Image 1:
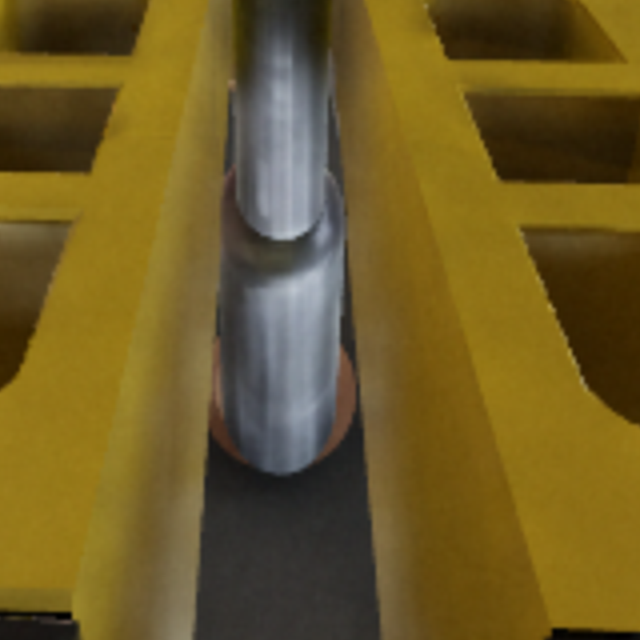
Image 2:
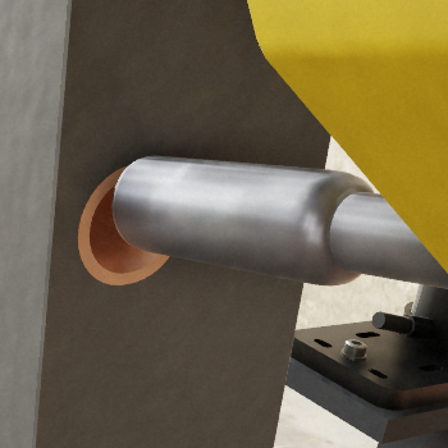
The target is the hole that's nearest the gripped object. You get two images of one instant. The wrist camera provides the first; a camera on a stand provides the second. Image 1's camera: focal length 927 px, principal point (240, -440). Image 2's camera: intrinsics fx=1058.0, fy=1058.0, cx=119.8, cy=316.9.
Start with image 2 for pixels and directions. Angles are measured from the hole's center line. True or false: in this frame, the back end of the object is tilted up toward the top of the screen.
True
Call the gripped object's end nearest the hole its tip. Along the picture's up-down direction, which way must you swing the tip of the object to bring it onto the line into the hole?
Upward
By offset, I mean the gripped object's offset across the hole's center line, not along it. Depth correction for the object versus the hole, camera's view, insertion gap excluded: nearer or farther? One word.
farther
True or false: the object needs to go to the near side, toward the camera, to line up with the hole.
False
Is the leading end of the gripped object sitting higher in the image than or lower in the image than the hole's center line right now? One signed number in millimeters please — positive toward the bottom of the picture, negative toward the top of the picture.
-3.7
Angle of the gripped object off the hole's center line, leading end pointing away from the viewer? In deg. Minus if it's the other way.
4.1
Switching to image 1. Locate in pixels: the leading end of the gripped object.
(278, 405)
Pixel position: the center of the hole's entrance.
(277, 384)
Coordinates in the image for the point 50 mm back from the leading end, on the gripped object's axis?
(272, 126)
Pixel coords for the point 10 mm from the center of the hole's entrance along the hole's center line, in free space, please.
(277, 318)
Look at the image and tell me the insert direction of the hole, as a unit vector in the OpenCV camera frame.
[0.01, 0.98, 0.18]
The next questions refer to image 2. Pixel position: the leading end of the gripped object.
(146, 203)
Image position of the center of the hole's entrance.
(133, 225)
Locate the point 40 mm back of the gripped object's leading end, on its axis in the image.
(362, 231)
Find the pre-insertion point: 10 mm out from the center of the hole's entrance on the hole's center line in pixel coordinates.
(174, 247)
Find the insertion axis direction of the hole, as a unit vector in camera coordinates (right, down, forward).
[-0.58, -0.38, 0.73]
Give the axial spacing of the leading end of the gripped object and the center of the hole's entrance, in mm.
2.2 mm
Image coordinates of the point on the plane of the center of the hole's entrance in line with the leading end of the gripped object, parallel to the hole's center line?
(138, 198)
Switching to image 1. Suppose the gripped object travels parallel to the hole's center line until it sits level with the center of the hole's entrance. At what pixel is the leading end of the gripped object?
(279, 419)
